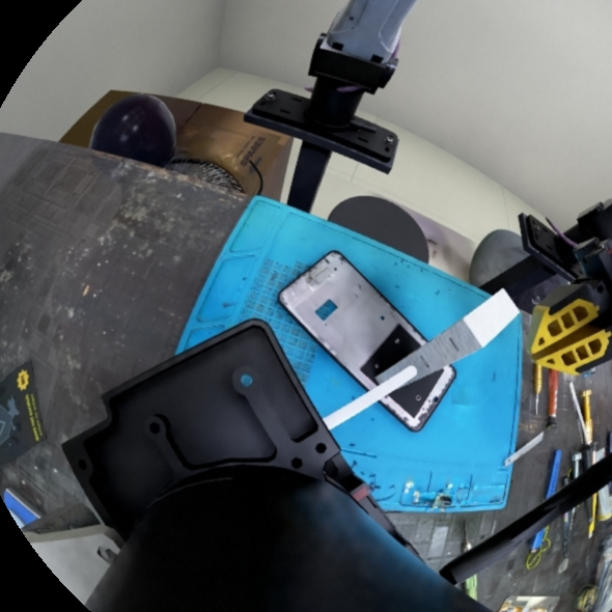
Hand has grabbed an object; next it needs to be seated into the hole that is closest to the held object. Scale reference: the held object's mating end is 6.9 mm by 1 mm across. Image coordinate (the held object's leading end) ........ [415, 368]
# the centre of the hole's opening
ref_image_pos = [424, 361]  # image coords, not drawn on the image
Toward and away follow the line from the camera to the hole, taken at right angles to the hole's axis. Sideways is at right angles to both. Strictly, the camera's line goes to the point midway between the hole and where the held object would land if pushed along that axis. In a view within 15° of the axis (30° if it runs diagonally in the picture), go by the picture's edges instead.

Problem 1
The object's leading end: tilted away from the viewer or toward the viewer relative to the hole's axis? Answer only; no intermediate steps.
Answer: Toward
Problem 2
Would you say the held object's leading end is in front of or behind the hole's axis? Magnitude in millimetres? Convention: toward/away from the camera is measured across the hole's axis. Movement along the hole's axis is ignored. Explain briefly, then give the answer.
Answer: Leading end at [415, 368], hole at [424, 361]
Gap along the axis ≈ 5.6 mm
Pushed straight in, it lands at [422, 363]
Its miss has a component of 3.2 px away from the viewer
Scale that way ≈ 0.93 px/mm
Offset = 3.2 / 0.93 = 3.4 mm
Answer: 3.4 mm behind
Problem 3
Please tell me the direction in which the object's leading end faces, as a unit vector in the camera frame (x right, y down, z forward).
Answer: [0.83, -0.44, 0.34]
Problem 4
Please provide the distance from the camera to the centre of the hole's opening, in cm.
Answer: 16.8 cm
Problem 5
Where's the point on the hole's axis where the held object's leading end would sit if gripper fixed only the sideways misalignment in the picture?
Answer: [418, 366]
